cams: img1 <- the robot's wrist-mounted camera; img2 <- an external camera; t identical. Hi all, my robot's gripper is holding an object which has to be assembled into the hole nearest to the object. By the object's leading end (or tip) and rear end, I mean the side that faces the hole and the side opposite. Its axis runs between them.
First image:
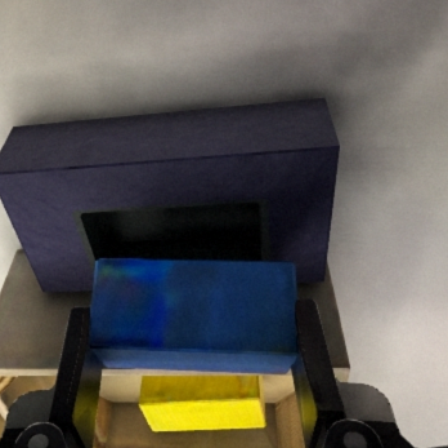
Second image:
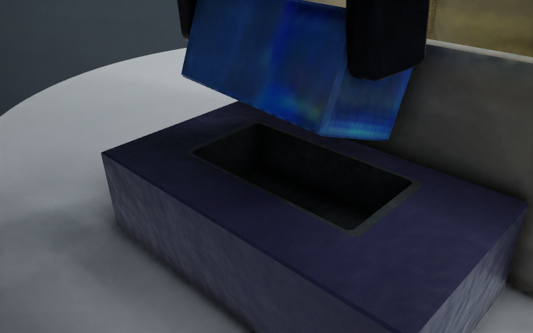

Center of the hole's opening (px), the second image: (294, 166)
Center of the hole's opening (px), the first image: (173, 240)
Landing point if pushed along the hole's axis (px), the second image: (277, 156)
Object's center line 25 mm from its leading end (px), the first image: (192, 353)
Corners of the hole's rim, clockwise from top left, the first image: (79, 213), (262, 201), (262, 266), (98, 273)
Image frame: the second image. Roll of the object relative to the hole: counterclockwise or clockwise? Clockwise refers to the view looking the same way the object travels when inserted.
Clockwise
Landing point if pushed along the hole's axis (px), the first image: (196, 241)
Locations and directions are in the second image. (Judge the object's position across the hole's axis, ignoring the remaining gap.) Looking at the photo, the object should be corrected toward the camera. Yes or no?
Yes
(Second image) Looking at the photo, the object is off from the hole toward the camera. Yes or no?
No
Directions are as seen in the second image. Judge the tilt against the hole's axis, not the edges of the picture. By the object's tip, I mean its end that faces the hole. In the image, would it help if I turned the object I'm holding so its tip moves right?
Yes
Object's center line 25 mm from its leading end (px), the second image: (300, 17)
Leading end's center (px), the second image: (276, 106)
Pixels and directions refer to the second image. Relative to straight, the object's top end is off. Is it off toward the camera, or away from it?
away
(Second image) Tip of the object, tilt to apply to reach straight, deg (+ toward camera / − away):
-14.8°
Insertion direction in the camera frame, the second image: [0.03, 0.87, 0.49]
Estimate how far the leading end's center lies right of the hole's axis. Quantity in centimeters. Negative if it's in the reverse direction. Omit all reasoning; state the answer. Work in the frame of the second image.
-0.50
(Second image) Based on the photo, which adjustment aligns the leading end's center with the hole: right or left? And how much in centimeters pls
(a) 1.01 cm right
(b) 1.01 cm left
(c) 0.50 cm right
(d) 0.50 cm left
c
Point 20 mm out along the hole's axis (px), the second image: (294, 101)
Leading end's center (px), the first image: (195, 276)
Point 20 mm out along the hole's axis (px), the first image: (170, 284)
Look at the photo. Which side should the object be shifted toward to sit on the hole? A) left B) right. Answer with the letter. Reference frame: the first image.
A
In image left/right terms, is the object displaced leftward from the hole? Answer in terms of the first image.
No
